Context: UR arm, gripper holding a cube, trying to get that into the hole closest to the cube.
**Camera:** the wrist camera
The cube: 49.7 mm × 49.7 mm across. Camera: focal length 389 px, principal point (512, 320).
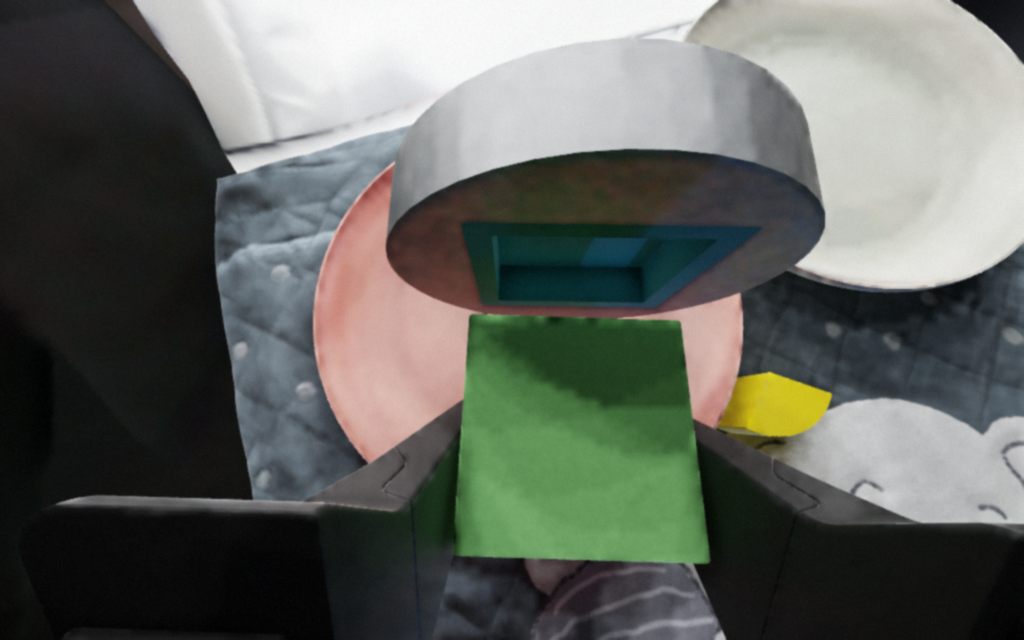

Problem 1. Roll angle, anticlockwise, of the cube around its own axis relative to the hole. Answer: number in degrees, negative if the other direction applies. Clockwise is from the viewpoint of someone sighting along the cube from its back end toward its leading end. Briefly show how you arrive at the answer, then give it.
Across its leading end, its midline runs from (476, 342) to (646, 348)
Matched to the hole, that would run from (477, 342) to (646, 347)
So it's rolled about 0°
Answer: 0

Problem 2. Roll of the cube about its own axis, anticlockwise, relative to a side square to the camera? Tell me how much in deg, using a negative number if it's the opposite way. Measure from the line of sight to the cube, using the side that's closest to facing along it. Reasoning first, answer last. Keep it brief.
Across its leading end, its midline runs from (476, 342) to (646, 348)
Square to the camera, that would run from (478, 345) to (649, 344)
So it's rolled about 8° clockwise
Answer: -8

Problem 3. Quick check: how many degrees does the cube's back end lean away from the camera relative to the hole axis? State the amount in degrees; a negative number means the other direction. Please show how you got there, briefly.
If it were straight, the cube would be seen about 80° from end-on
It's seen about 74° from end-on
Its back end leans 80 - 74 = 6° nearer to the camera, so its leading end points further from the camera
Answer: -6

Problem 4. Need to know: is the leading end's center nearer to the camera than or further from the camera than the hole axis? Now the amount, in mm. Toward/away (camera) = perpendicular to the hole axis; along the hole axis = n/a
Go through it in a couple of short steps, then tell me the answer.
Leading end at (561, 345), hole at (584, 276)
Gap along the axis ≈ 18.8 mm
Pushed straight in, it lands at (560, 284)
Its miss has a component of 6.9 px further from the camera
Scale that way ≈ 1.12 px/mm
Offset = 6.9 / 1.12 = 6.2 mm
Answer: further, 6.2 mm

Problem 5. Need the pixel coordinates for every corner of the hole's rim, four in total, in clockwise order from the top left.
(491, 235), (718, 239), (643, 302), (498, 300)

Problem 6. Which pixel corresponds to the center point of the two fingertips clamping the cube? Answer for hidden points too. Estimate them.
(555, 418)

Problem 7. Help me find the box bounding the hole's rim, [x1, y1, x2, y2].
[491, 235, 718, 302]

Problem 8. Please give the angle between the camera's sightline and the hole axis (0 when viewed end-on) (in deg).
70°

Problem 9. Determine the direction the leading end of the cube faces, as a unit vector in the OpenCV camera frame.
[0.03, -0.94, 0.34]

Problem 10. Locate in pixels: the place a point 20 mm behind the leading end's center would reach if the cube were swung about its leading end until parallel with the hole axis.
(562, 415)

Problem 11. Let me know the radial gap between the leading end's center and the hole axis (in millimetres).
9.3 mm
